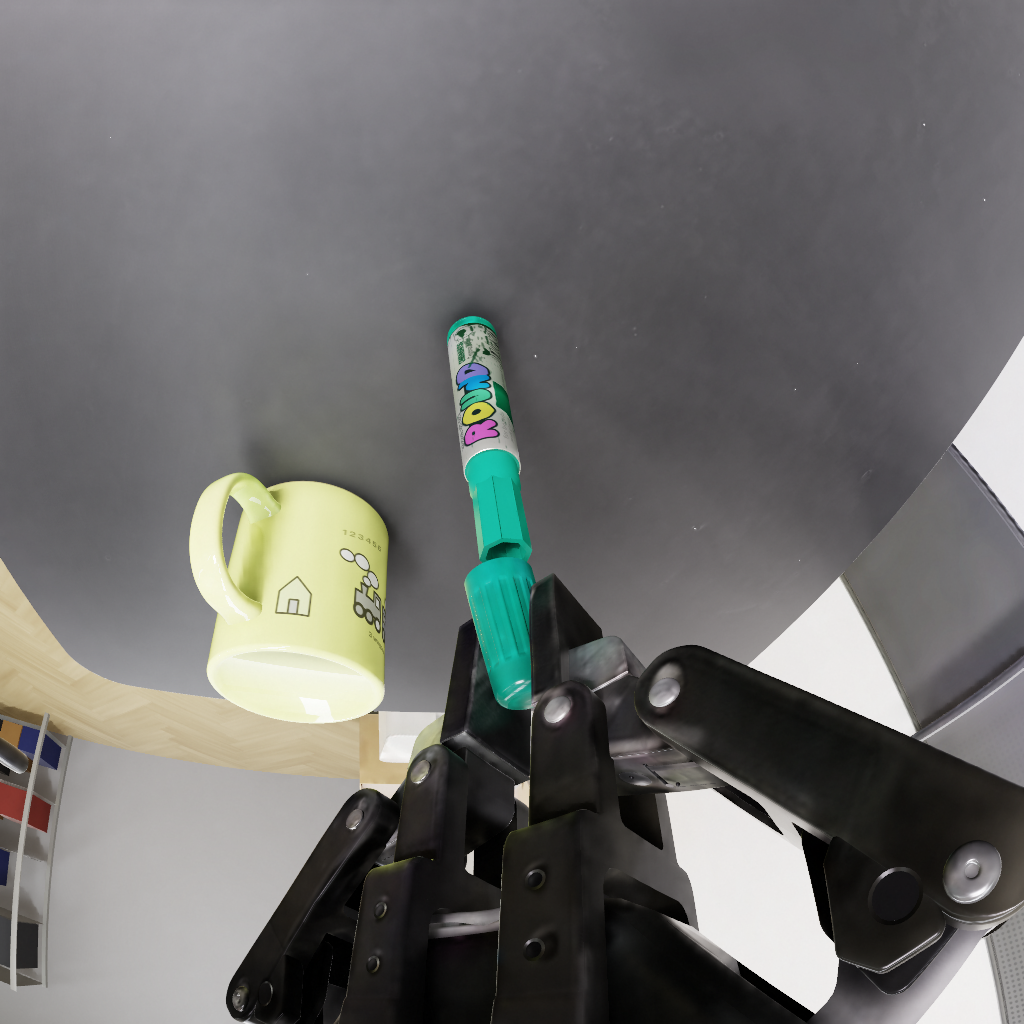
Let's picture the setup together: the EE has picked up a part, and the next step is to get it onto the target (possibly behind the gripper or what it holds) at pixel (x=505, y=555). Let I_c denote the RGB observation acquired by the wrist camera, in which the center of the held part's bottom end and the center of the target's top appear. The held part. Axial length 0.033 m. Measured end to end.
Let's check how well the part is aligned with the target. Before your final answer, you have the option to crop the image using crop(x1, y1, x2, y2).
crop(310, 450, 590, 730)
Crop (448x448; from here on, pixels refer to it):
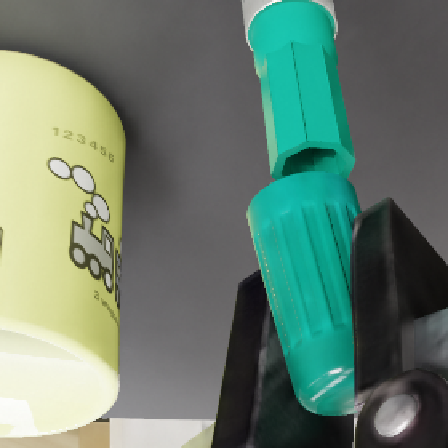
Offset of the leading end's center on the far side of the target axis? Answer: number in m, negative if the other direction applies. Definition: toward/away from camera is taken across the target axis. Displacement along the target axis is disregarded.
+0.0046
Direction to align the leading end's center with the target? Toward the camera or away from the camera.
Toward
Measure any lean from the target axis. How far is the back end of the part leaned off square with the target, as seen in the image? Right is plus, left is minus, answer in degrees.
5°
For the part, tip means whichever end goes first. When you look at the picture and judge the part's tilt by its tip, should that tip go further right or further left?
The tip should go further right.
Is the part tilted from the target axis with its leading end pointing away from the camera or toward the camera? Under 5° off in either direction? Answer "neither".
neither
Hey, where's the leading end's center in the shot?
(301, 205)
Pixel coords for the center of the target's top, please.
(313, 168)
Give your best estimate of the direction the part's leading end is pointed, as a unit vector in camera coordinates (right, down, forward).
[-0.22, -0.72, 0.66]
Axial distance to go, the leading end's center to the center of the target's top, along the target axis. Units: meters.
0.0033 m
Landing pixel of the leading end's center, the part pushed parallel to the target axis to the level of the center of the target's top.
(298, 188)
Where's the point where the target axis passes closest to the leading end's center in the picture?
(316, 185)
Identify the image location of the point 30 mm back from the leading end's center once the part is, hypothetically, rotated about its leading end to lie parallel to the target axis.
(327, 383)
